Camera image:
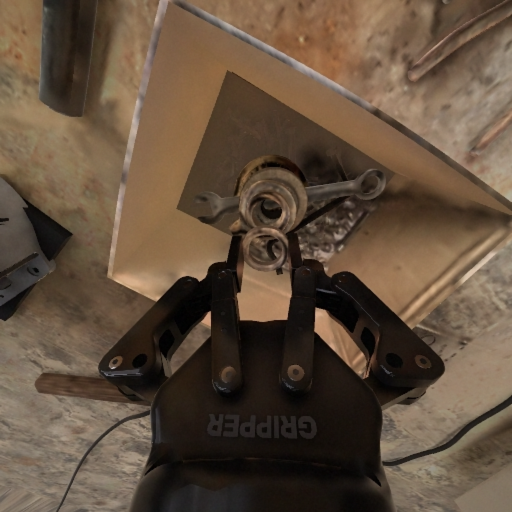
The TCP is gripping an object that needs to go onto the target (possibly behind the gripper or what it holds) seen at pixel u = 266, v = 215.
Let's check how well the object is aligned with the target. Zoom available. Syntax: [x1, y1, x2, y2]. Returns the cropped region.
[190, 190, 320, 320]
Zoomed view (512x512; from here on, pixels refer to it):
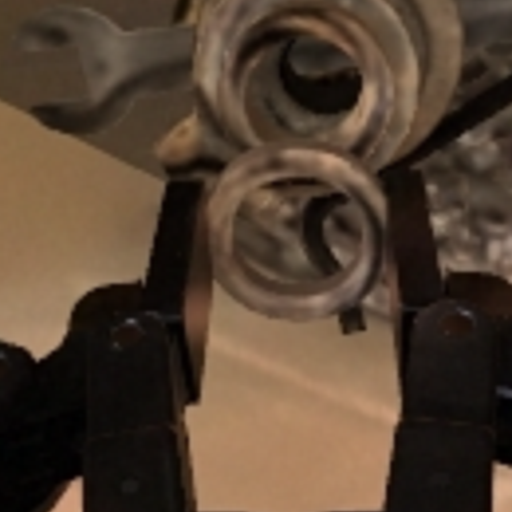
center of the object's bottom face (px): [297, 226]
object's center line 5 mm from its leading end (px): [297, 238]
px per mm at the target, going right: 5.1
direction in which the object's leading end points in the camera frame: [0.05, -0.48, 0.88]
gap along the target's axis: 16.1 mm
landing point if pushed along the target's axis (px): [298, 190]

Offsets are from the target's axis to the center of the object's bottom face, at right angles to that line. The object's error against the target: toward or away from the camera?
Away

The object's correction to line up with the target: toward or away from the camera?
Toward
